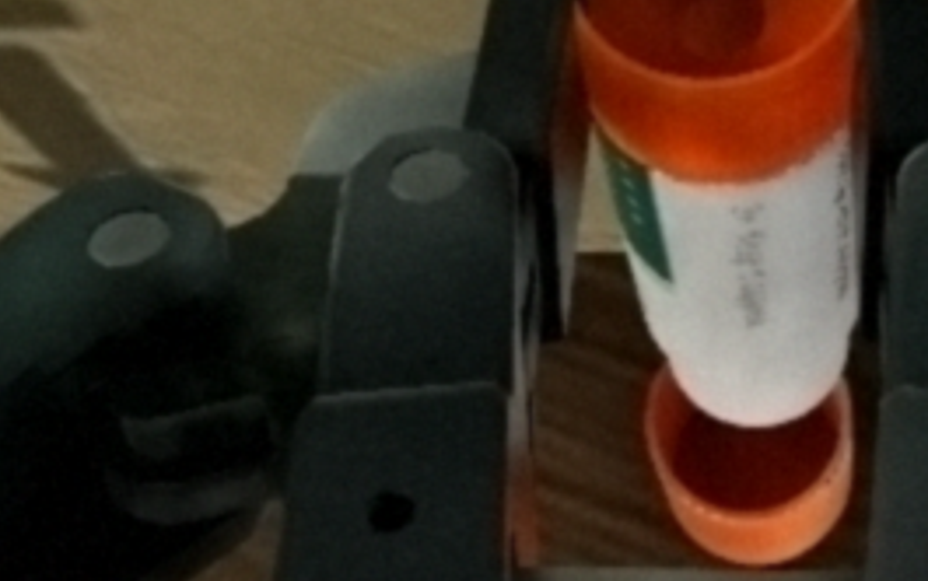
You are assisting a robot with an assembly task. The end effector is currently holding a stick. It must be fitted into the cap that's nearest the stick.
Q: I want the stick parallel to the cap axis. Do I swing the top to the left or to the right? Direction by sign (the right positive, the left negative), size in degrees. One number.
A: -1
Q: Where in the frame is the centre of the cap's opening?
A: (748, 414)
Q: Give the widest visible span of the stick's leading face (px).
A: 183 px
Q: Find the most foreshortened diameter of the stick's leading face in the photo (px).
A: 179 px
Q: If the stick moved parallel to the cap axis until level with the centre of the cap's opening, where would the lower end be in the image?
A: (759, 347)
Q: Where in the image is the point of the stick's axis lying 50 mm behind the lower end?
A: (739, 179)
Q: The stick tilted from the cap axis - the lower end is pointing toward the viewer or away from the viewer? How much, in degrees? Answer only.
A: Away, 1 degree
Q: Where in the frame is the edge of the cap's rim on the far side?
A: (732, 323)
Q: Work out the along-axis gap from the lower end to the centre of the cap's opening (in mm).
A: 5 mm
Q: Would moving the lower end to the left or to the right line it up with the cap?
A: Left
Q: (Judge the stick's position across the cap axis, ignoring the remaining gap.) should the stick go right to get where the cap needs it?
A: no
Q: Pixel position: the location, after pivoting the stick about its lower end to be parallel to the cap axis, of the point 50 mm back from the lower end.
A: (731, 173)
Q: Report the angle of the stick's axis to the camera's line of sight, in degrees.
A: 18 degrees
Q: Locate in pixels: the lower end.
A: (757, 334)
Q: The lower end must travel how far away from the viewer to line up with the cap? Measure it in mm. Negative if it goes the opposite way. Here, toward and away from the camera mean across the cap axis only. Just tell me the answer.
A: -8
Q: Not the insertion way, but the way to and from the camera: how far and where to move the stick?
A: 8 mm closer to the camera
